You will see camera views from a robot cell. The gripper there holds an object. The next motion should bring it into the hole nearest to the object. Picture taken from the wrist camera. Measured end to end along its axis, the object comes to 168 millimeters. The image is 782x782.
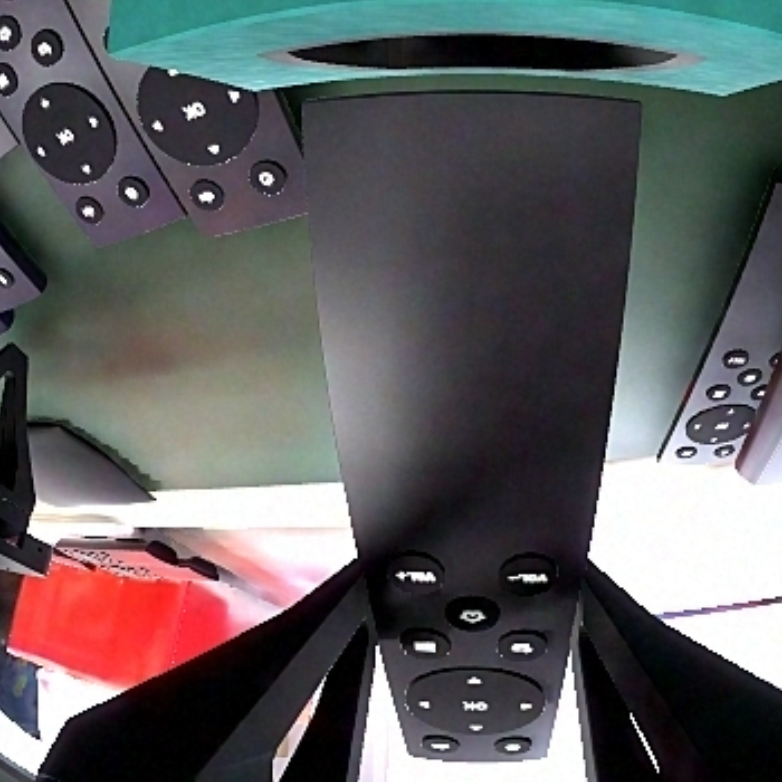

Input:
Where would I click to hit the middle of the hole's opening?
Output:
(482, 53)

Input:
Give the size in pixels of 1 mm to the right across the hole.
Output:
7.9

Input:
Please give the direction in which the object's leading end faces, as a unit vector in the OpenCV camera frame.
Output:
[0.02, -0.87, -0.50]

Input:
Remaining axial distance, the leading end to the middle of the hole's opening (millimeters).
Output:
5.1 mm

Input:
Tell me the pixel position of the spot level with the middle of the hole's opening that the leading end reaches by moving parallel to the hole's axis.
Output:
(473, 57)

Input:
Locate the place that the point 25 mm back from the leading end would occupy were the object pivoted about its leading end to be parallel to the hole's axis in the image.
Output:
(470, 272)

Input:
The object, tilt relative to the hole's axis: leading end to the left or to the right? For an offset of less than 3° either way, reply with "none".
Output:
none

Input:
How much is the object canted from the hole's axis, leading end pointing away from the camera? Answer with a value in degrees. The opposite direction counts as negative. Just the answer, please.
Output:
-5

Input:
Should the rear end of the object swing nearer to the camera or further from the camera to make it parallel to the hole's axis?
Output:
nearer

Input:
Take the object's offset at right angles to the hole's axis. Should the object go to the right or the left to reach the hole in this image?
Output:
The right

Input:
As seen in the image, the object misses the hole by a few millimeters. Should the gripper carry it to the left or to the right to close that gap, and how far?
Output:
To the right, 1.1 mm

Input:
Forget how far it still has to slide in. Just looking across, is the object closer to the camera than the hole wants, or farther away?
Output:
farther away

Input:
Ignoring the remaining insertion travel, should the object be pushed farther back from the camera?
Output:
No.
